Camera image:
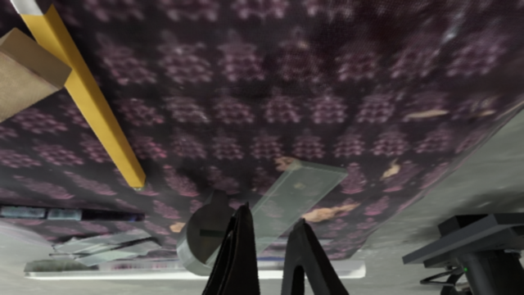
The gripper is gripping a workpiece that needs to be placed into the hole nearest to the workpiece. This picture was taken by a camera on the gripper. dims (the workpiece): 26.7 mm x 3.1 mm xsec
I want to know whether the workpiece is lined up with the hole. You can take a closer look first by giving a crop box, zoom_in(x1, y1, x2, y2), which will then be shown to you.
zoom_in(150, 125, 320, 295)
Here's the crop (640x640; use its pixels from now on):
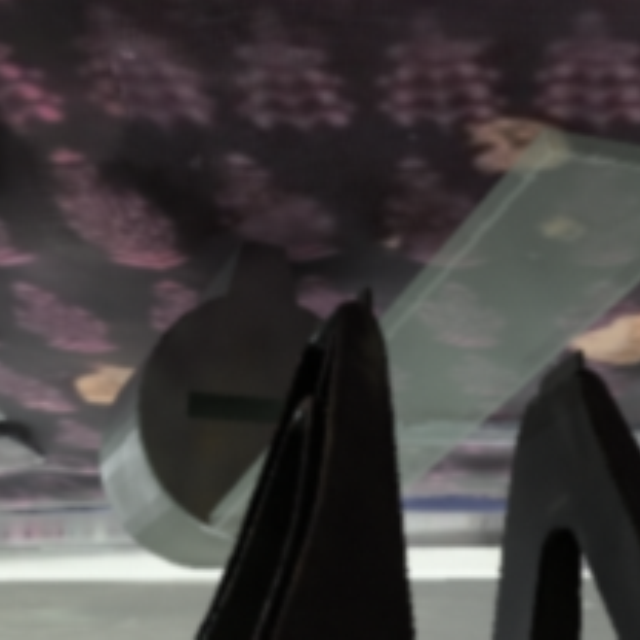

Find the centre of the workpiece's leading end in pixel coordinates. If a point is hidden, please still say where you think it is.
(286, 523)

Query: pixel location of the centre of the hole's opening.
(260, 409)

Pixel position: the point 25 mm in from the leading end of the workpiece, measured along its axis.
(347, 462)

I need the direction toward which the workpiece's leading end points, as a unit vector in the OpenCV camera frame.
[-0.45, 0.63, 0.63]

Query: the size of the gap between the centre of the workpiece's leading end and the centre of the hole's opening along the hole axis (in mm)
18.2

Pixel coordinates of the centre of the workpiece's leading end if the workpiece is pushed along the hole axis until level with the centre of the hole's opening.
(252, 542)

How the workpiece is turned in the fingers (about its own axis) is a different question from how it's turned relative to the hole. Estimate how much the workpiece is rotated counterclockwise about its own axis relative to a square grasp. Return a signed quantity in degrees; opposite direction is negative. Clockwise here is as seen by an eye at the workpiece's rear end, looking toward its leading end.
11.5

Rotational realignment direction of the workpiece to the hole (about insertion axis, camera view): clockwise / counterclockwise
clockwise

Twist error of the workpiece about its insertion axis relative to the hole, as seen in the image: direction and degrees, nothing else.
counterclockwise 3.3°

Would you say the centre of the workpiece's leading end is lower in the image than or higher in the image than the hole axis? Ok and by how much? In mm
23.7 mm lower

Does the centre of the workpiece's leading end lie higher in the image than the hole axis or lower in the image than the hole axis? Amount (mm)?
23.7 mm lower

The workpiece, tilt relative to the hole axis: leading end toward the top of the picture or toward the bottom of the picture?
Down

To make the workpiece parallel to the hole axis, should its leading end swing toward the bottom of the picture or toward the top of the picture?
Up

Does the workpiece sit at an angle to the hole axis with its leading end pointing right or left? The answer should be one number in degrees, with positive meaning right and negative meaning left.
-1.9
